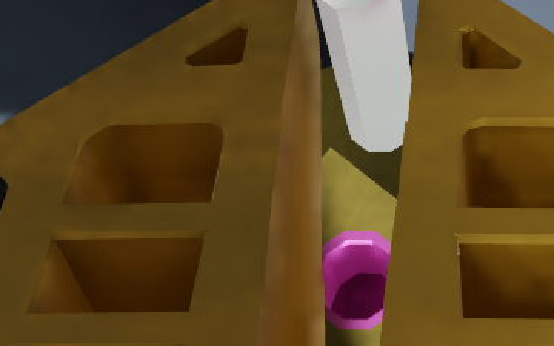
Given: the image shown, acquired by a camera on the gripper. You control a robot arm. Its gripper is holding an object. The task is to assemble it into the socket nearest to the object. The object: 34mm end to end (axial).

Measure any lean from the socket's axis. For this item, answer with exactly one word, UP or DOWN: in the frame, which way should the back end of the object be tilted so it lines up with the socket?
DOWN
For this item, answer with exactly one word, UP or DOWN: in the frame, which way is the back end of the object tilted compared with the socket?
UP
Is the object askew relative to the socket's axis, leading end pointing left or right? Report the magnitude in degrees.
Right, 1 degree
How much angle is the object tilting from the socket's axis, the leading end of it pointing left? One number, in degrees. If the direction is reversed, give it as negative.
-1
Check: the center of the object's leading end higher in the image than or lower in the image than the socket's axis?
Higher
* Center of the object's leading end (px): (381, 120)
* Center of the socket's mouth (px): (357, 279)
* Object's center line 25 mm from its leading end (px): (361, 15)
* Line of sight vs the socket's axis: 11 degrees
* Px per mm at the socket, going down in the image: 8.9
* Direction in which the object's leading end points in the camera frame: [0.08, 0.37, 0.93]
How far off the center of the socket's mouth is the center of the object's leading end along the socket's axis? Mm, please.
Can't tell exactly from nearly end-on: about 10 to 29 mm. A side view would settle it.
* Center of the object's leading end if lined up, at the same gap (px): (339, 228)
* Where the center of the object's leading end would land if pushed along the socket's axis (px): (393, 185)
